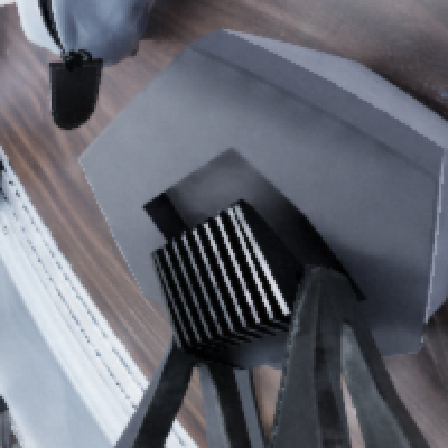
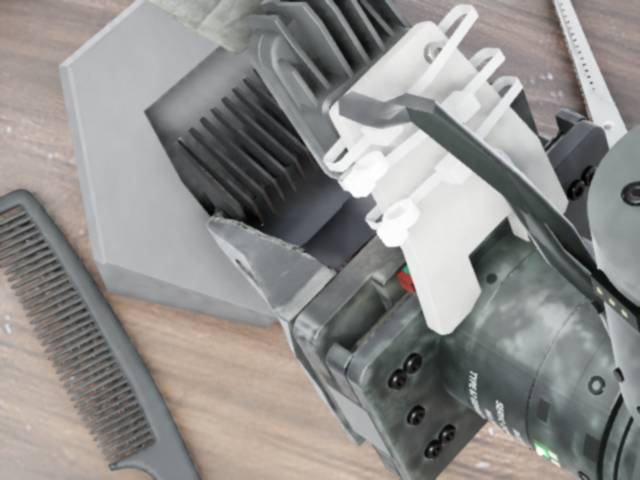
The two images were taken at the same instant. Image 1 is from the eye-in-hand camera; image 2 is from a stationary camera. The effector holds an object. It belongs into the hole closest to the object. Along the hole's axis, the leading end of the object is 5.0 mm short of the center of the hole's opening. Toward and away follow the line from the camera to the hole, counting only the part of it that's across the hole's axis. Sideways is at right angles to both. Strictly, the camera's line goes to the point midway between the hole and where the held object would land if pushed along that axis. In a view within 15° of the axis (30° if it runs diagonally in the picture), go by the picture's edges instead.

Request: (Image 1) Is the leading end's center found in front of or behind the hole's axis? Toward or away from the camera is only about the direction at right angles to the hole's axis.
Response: Behind

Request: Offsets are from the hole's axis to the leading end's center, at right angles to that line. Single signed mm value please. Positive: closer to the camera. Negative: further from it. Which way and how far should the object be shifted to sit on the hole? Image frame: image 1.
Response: 7.1

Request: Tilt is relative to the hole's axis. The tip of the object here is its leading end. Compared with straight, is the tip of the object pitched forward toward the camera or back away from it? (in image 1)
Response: The tip is pitched back away from the camera.

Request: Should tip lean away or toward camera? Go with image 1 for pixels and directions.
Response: toward

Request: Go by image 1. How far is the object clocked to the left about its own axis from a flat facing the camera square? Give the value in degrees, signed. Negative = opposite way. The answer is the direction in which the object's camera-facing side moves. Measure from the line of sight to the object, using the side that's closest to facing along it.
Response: -28
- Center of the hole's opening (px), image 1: [243, 252]
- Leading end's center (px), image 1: [251, 289]
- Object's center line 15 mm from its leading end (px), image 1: [231, 323]
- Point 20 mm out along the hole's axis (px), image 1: [213, 300]
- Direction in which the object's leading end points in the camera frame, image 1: [0.36, -0.64, 0.68]
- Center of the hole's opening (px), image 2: [249, 135]
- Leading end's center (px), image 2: [267, 165]
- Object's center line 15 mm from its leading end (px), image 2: [284, 164]
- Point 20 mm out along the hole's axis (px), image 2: [270, 138]
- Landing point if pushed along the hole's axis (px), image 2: [262, 164]
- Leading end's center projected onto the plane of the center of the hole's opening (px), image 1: [257, 278]

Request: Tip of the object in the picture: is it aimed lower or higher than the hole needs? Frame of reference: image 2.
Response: lower

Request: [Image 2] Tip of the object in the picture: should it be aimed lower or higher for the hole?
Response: higher

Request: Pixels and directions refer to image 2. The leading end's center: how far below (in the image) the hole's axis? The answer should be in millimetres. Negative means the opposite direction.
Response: 8.6
